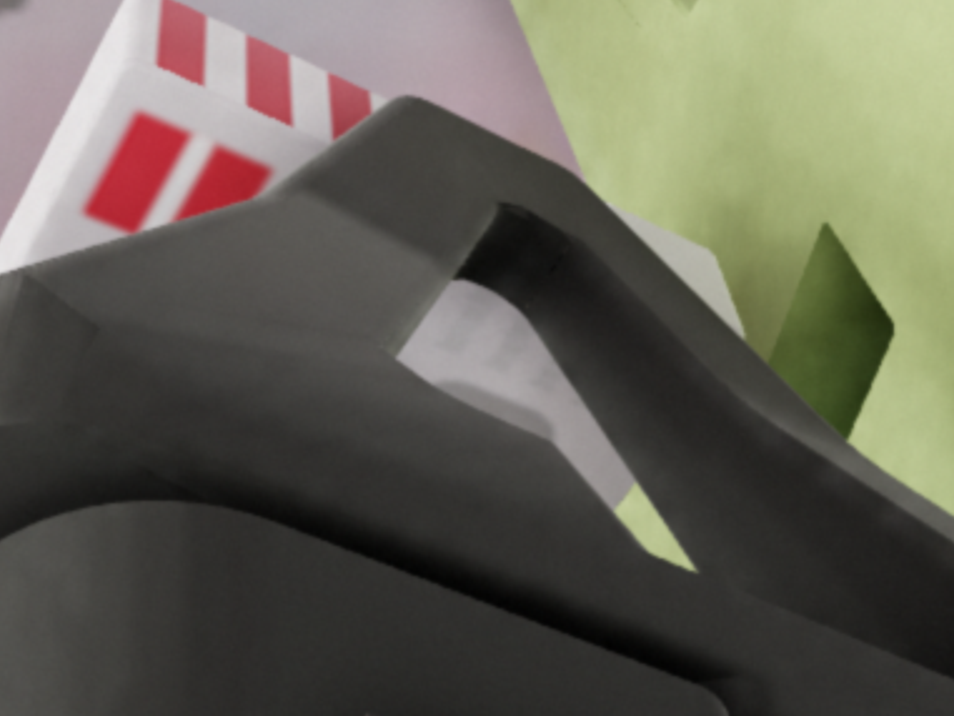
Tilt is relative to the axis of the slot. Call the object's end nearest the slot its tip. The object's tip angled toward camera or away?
away

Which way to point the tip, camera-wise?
Toward the camera.

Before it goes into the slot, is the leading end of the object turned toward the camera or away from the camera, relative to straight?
away

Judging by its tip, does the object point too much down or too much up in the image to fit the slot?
down

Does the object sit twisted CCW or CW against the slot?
It sits twisted 2° CCW.

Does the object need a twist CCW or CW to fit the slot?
It needs a 2° twist CW.
